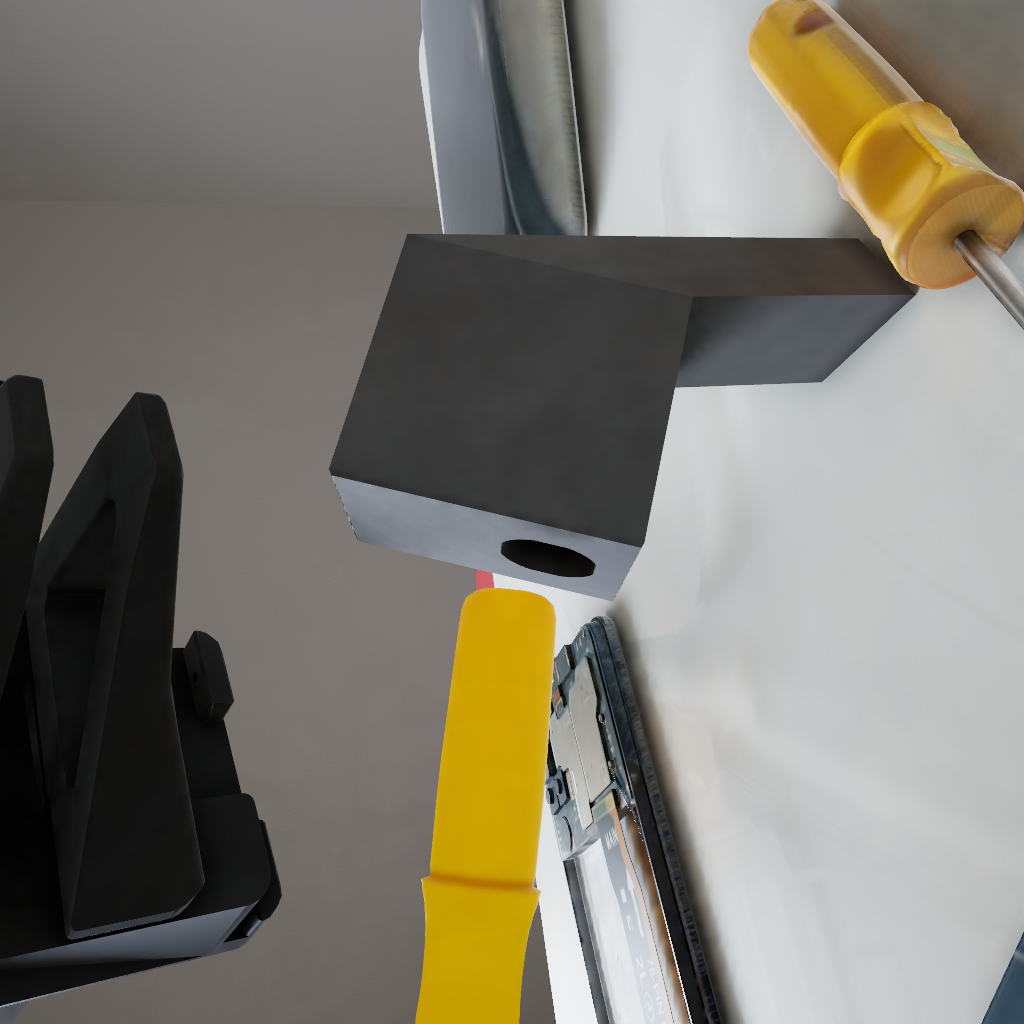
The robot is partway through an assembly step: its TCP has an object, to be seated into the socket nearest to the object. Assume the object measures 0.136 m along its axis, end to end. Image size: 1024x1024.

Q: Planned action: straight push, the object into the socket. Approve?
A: No. Tilt the object's rear end 8° to the left, pivoting on its leading end. Move the object 3.3 mm to the right and 7.3 mm further from the camera. Then slide it straight in.
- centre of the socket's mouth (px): (547, 559)
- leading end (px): (510, 595)
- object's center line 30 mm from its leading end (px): (483, 875)
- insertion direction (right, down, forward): [0.23, -0.91, 0.34]
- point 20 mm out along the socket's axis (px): (510, 717)
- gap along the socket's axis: 7.6 mm
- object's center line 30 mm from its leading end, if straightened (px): (443, 868)
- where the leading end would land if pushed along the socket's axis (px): (525, 534)
